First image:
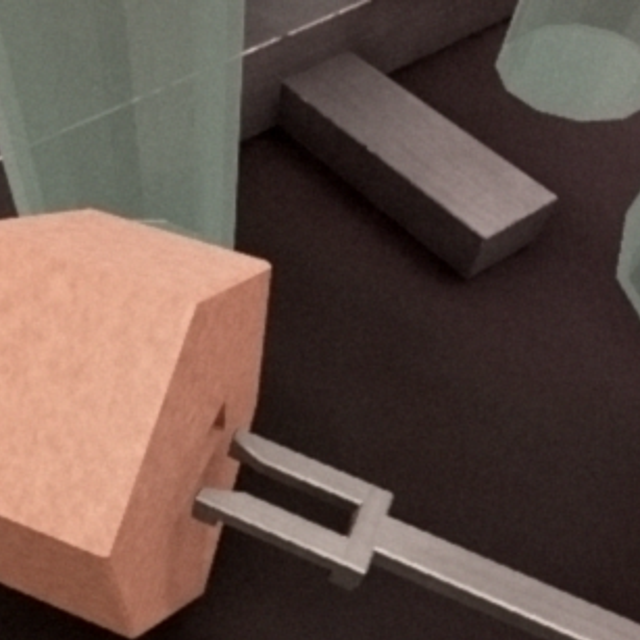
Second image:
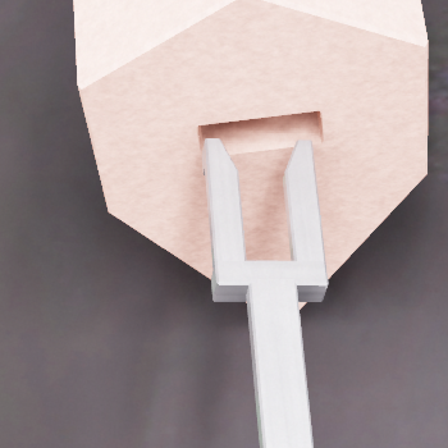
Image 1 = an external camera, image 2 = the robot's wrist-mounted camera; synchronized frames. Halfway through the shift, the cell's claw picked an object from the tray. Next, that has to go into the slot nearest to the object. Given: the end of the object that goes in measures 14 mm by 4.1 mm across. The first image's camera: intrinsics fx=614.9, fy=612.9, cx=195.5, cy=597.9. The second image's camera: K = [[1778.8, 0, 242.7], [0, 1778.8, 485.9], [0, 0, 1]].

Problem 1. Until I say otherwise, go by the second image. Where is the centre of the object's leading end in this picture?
[256, 147]
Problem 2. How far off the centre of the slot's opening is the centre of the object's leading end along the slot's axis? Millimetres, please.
2.3 mm
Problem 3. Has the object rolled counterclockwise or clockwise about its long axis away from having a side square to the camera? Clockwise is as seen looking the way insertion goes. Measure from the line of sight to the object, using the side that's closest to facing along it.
Clockwise
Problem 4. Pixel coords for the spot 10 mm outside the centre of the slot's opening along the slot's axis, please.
[267, 194]
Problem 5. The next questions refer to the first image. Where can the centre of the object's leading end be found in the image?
[214, 470]
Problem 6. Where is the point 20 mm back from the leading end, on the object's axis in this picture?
[360, 534]
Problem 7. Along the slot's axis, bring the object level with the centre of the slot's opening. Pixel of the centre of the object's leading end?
[197, 464]
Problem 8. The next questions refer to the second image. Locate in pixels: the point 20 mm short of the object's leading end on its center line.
[269, 279]
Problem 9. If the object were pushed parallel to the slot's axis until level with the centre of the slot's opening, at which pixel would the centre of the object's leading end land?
[255, 133]
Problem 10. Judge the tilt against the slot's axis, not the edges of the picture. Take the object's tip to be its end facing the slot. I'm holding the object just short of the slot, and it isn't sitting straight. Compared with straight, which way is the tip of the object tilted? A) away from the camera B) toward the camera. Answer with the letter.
B
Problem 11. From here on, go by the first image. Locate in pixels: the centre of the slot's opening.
[200, 462]
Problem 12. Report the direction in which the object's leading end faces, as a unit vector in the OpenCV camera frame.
[-0.90, -0.42, 0.10]
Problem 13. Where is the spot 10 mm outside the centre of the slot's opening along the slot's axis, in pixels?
[272, 488]
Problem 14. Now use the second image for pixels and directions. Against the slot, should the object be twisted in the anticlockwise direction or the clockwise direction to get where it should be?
anticlockwise
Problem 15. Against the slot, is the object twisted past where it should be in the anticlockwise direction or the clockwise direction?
clockwise
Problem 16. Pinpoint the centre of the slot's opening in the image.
[260, 134]
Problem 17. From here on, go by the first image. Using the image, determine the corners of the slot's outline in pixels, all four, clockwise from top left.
[225, 398], [224, 430], [174, 524], [171, 498]
